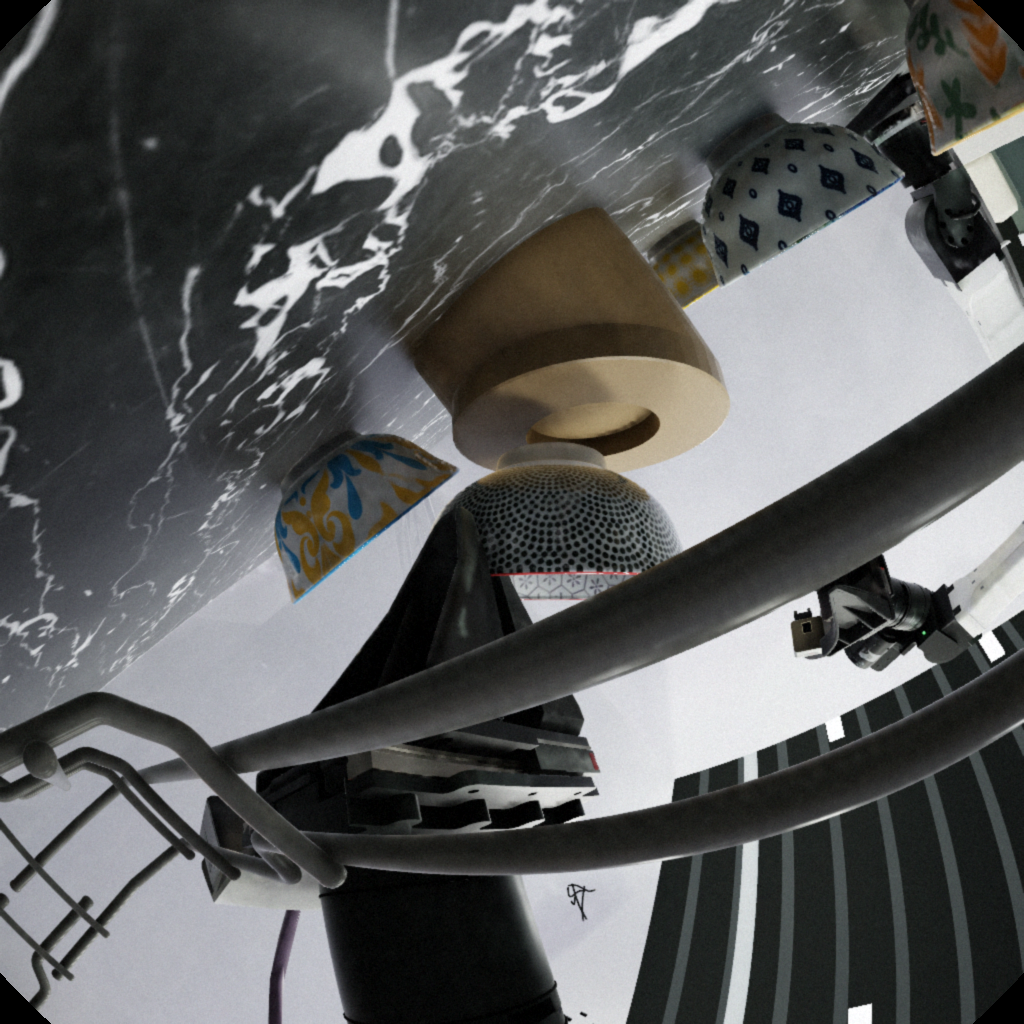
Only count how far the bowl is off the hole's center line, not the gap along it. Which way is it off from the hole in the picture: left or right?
Left
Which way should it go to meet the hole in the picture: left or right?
Right
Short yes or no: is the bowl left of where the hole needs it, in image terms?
Yes
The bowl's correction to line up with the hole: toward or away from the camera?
Away
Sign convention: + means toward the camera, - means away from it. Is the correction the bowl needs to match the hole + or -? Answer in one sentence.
The correction is -.
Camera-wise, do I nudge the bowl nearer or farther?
farther
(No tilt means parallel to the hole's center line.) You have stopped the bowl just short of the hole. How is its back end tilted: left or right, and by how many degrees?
Left, 4.4°
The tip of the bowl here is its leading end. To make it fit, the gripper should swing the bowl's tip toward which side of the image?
Left
